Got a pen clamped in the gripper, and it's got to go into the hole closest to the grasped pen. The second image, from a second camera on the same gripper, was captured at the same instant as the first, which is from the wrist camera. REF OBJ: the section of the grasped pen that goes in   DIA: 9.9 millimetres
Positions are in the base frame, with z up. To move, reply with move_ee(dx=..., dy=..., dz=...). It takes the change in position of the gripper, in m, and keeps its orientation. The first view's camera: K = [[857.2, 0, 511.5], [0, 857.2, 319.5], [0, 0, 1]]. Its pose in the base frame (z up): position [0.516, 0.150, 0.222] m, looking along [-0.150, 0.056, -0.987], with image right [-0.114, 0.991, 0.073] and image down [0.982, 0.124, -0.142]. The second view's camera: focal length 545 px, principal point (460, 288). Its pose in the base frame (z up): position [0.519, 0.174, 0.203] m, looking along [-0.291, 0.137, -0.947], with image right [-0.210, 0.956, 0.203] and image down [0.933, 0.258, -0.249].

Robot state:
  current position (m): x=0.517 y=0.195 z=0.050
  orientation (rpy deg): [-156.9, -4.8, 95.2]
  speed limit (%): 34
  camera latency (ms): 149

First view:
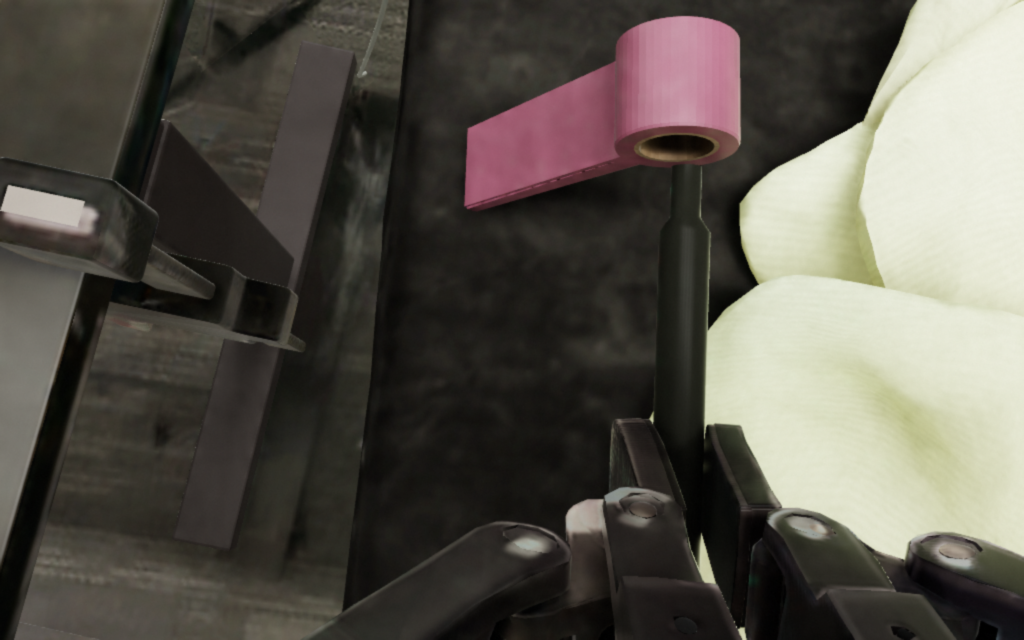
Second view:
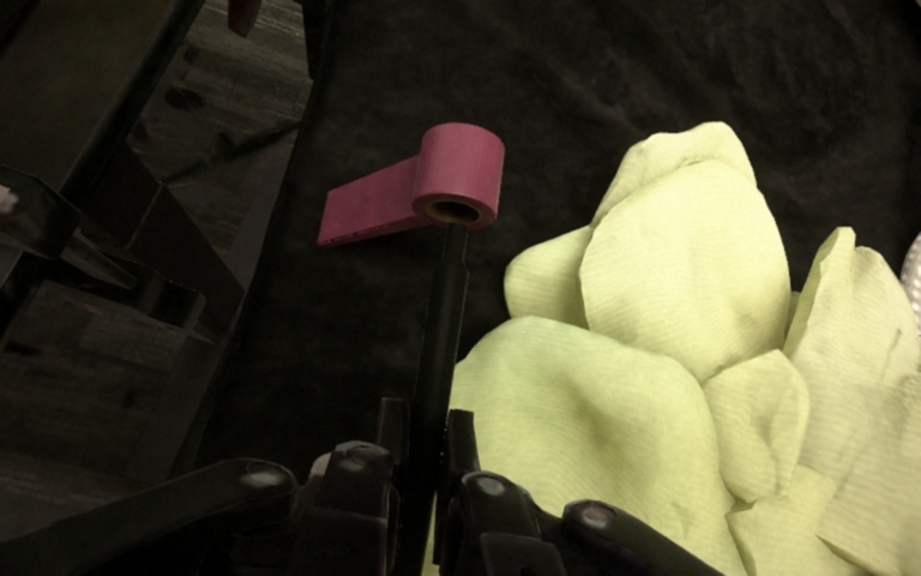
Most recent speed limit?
34%

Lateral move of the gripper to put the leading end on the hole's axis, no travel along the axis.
move_ee(dx=0.000, dy=-0.002, dz=-0.002)

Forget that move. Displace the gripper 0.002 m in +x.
move_ee(dx=0.002, dy=0.000, dz=0.000)
